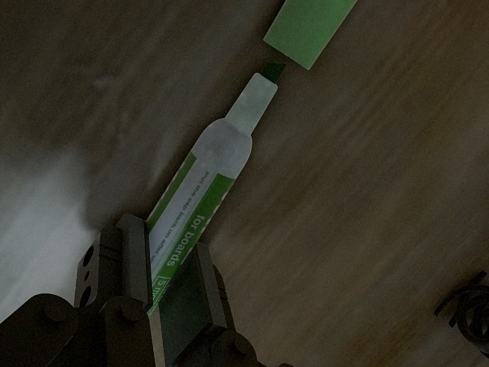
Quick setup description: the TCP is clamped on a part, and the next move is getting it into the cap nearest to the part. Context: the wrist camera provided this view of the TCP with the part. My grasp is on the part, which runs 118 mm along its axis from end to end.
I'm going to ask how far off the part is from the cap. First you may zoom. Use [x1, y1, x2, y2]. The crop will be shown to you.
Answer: [220, 30, 360, 170]
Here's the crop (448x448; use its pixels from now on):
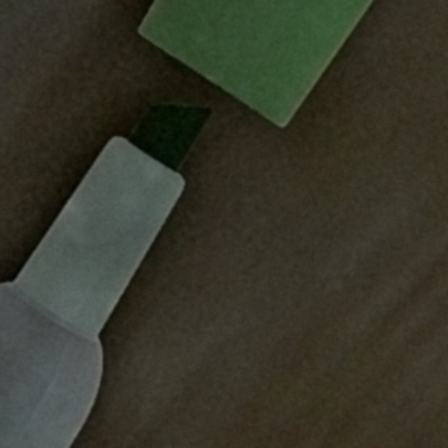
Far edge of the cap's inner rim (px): [210, 80]
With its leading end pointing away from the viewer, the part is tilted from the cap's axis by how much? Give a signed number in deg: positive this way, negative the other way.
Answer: 1
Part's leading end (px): [199, 99]
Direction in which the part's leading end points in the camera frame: [0.53, -0.82, -0.22]
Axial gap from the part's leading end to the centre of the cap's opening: 2.0 mm
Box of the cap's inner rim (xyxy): [146, 38, 273, 121]
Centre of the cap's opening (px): [210, 80]
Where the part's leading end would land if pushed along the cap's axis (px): [211, 80]
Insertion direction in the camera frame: [0.53, -0.81, -0.24]
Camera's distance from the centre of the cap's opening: 15.1 cm
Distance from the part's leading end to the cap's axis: 2.1 mm
